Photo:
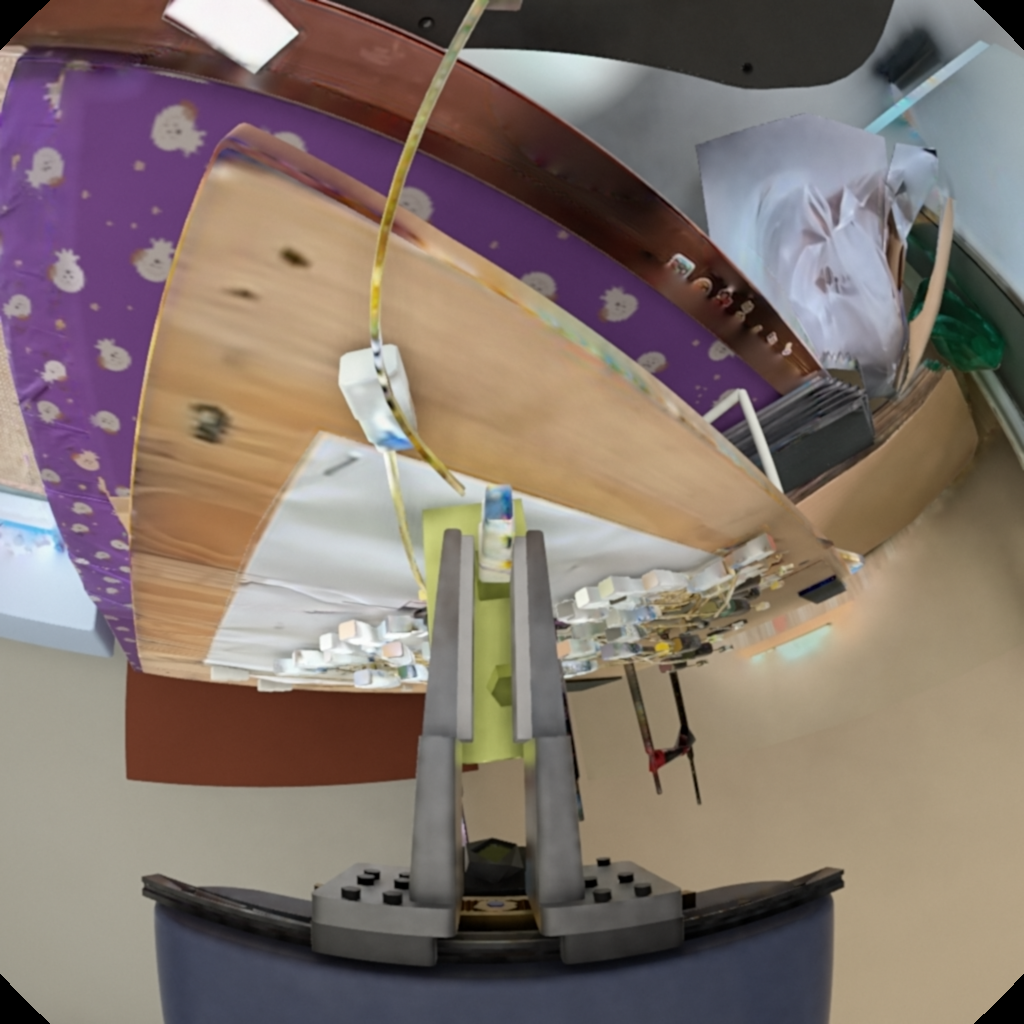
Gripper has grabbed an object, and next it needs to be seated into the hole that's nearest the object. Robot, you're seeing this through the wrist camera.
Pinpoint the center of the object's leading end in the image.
(494, 564)
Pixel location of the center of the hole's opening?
(496, 573)
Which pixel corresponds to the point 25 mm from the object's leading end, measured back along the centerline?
(498, 515)
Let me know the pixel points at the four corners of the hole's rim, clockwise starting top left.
(470, 551), (515, 545), (522, 596), (475, 601)
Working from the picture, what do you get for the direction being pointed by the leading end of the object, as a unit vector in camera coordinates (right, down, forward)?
[-0.06, 0.55, 0.83]
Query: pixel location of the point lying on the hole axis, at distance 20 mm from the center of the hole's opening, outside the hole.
(493, 544)
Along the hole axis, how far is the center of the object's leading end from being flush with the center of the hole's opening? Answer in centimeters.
0.68 cm
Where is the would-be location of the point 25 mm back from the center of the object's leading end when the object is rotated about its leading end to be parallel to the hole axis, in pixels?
(490, 522)
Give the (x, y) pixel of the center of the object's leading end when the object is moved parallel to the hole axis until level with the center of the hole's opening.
(495, 573)
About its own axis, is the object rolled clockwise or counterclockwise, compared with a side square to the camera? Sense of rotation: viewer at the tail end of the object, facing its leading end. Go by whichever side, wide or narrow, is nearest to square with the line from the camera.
Counterclockwise
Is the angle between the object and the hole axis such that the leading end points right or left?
Left
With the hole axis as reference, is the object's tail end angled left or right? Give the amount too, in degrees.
4° right
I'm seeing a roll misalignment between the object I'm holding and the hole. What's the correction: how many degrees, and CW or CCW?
5° CCW
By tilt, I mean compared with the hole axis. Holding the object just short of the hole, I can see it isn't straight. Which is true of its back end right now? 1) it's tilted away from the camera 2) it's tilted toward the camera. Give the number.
1
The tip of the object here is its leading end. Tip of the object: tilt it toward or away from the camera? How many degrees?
Away, 4°
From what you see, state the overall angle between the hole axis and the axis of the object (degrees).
6
